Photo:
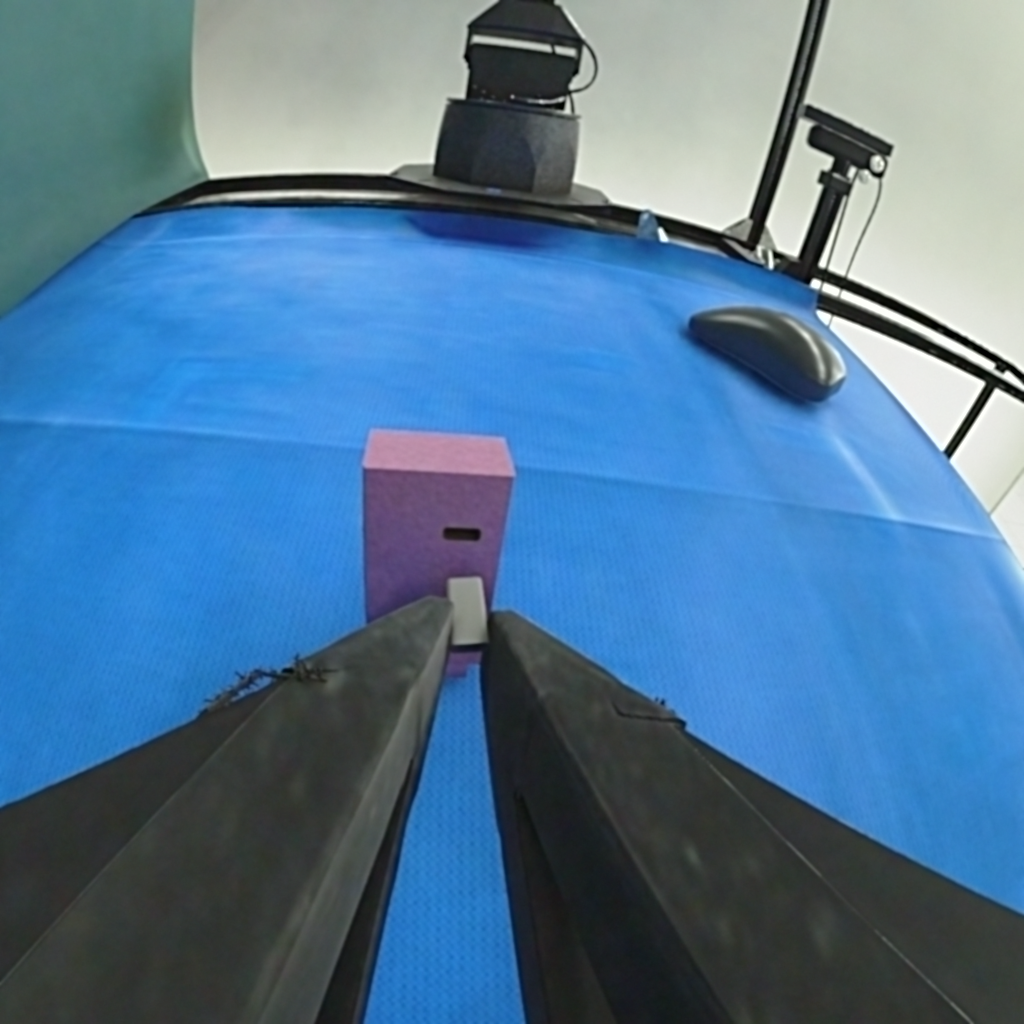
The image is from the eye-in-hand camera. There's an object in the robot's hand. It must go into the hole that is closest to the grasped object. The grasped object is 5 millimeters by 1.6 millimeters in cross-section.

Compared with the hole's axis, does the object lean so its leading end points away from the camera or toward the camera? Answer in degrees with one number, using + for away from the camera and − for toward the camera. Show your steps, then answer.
If it were straight, the object would be seen about 40° from end-on
It's seen about 39° from end-on
Its back end leans 40 - 39 = 1° toward the camera, so its leading end points away from the camera
Answer: +1
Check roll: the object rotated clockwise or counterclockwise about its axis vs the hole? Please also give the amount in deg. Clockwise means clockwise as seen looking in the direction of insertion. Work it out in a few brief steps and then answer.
Across its leading end, its midline runs from (446, 583) to (481, 581)
Matched to the hole, that would run from (446, 581) to (481, 583)
So it's rolled about 7° counterclockwise
Answer: Counterclockwise, 7°
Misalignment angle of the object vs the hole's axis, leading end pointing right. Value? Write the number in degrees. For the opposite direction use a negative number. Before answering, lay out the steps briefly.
Leading end at (463, 582)
10 mm back along its center line: (468, 631)
If it were straight, that would be at (469, 632)
The difference has a component of 1.1 px left
At about 7.76 px/mm, that's 1.1 / 7.76 = 0.1 mm
Its back end leans asin(0.1 / 10) = 1° that way, so its leading end points right
Answer: +1
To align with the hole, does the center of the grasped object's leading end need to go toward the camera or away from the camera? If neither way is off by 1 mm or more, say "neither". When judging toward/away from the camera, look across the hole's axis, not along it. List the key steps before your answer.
Leading end at (463, 582), hole at (462, 534)
Gap along the axis ≈ 7.7 mm
Pushed straight in, it lands at (460, 550)
Its miss has a component of 15.8 px away from the camera
Scale that way ≈ 5.27 px/mm
Offset = 15.8 / 5.27 = 3.0 mm
Answer: Toward
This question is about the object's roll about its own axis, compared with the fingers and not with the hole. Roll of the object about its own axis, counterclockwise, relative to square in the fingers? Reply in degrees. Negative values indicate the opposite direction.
+7
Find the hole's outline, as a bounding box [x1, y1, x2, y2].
[443, 527, 480, 540]
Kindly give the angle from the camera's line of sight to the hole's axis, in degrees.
35°
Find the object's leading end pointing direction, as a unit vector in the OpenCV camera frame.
[-0.13, -0.52, 0.85]
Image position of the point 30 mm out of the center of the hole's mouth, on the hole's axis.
(481, 692)
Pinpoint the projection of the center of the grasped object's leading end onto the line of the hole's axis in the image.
(465, 565)
